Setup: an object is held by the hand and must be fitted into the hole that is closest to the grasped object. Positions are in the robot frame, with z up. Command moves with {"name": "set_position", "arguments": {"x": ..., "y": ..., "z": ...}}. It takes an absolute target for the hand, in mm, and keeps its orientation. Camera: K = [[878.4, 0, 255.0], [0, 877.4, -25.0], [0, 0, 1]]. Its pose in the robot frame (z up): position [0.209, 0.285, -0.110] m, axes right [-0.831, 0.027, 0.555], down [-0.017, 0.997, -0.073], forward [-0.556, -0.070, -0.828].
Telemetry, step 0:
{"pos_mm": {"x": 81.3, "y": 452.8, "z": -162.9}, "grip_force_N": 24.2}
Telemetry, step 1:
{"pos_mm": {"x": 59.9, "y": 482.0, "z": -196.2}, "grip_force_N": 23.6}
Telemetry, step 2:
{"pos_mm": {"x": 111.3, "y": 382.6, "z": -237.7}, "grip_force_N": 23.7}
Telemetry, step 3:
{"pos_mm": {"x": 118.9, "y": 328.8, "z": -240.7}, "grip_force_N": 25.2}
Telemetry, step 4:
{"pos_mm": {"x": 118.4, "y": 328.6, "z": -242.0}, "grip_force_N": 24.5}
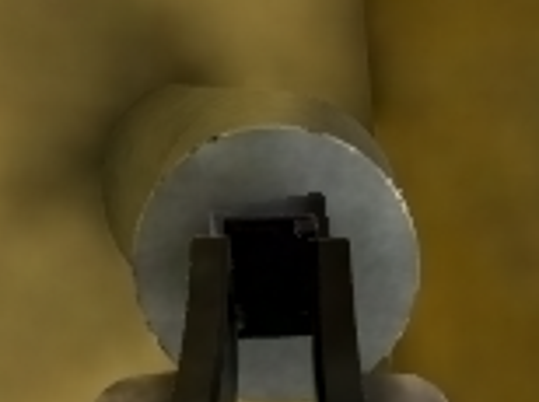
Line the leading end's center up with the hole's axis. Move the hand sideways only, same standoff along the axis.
{"name": "set_position", "arguments": {"x": 117.5, "y": 330.2, "z": -241.6}}

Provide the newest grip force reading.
24.5 N

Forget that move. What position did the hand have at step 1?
{"x": 59.9, "y": 482.0, "z": -196.2}
